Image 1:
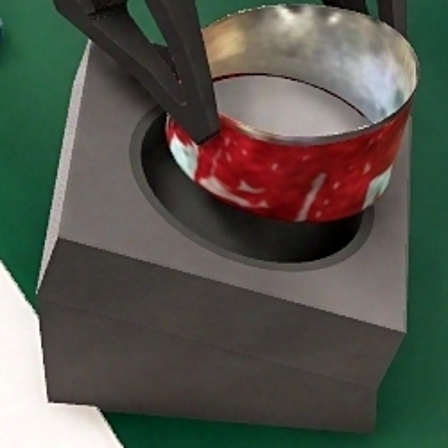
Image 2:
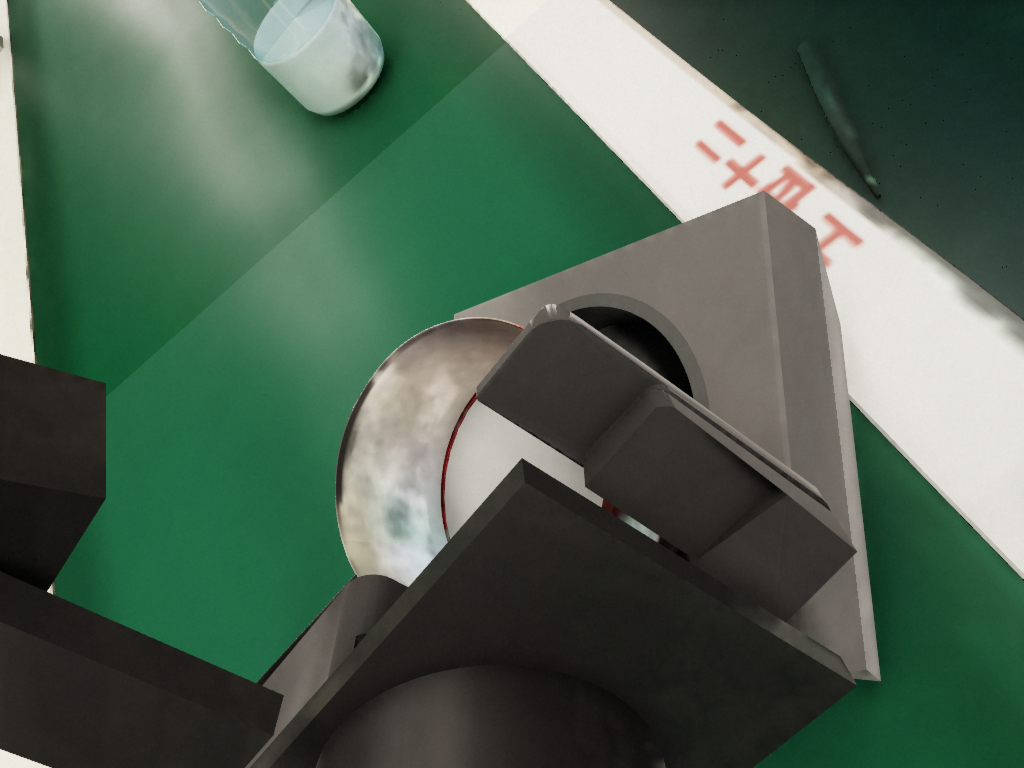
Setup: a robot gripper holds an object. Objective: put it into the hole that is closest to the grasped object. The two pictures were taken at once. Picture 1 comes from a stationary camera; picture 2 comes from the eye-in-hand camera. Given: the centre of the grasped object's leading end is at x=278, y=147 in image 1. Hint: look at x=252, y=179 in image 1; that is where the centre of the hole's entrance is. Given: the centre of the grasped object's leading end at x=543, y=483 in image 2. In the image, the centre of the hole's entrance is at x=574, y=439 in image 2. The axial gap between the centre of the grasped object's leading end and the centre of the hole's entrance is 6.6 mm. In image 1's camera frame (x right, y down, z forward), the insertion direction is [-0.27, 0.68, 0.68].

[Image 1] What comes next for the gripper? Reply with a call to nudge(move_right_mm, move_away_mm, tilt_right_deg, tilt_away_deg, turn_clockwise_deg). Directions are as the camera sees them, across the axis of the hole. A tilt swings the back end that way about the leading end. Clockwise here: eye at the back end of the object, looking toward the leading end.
nudge(-4.1, -14.6, 6, 0, 0)
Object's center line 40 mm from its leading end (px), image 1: x=301, y=62
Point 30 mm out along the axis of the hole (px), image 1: x=278, y=119
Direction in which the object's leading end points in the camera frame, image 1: [-0.17, 0.72, 0.68]
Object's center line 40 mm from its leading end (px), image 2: x=450, y=469
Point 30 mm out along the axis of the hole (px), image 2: x=503, y=424
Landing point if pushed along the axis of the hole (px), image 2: x=558, y=486
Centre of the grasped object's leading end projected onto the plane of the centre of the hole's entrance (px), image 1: x=273, y=160
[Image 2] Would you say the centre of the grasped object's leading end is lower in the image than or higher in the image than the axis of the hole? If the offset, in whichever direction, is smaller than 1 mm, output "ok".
Lower
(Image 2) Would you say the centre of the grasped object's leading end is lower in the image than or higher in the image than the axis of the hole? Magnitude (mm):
Lower, 14.8 mm
